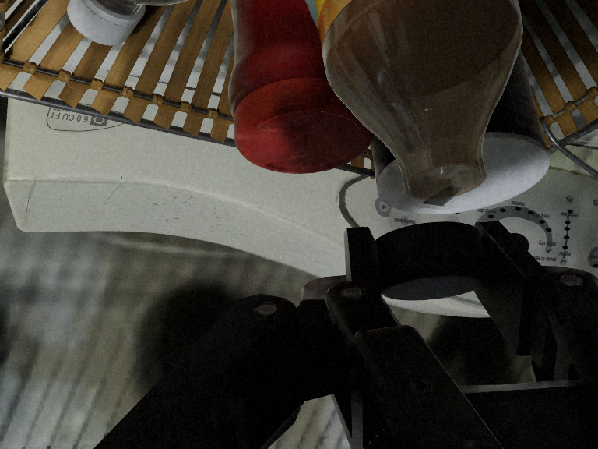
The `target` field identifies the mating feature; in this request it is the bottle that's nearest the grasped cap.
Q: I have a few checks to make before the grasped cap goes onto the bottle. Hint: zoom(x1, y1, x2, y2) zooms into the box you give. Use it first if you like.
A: zoom(220, 60, 510, 350)
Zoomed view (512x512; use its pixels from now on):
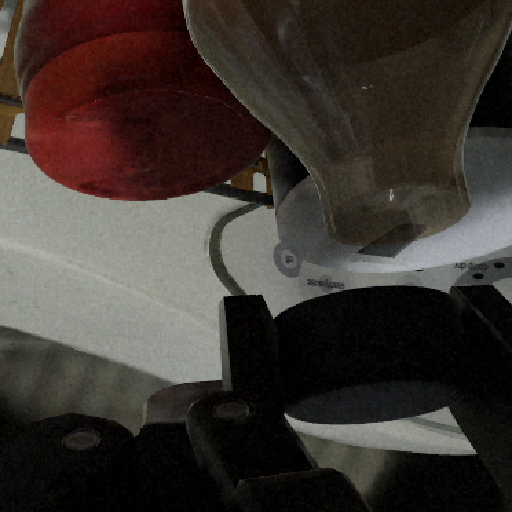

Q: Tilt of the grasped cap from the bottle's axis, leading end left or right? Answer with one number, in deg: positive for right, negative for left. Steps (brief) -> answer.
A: Leading end at (361, 318)
10 mm back along its center line: (369, 379)
If it were straight, that would be at (370, 379)
The difference has a component of 0.5 px left
At about 6.59 px/mm, that's 0.5 / 6.59 = 0.1 mm
Its back end leans asin(0.1 / 10) = 1° that way, so its leading end points right
Answer: 1

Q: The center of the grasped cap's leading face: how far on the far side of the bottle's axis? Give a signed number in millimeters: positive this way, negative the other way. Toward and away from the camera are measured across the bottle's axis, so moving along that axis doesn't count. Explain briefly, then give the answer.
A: Leading end at (361, 318), bottle at (397, 216)
Gap along the axis ≈ 25.1 mm
Pushed straight on, it lands at (341, 179)
Its miss has a component of 45.9 px closer to the camera
Scale that way ≈ 2.5 px/mm
Offset = 45.9 / 2.5 = 18.4 mm
Answer: -18.4

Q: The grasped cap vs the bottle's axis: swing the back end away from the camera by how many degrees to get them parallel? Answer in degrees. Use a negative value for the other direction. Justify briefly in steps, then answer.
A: If it were straight, the grasped cap would be seen about 71° from end-on
It's seen about 72° from end-on
Its back end leans 72 - 71 = 1° farther from the camera, so its leading end points closer to the camera
Answer: -1
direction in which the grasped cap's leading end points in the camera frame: [-0.05, -0.93, 0.36]
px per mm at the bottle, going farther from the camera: 2.3
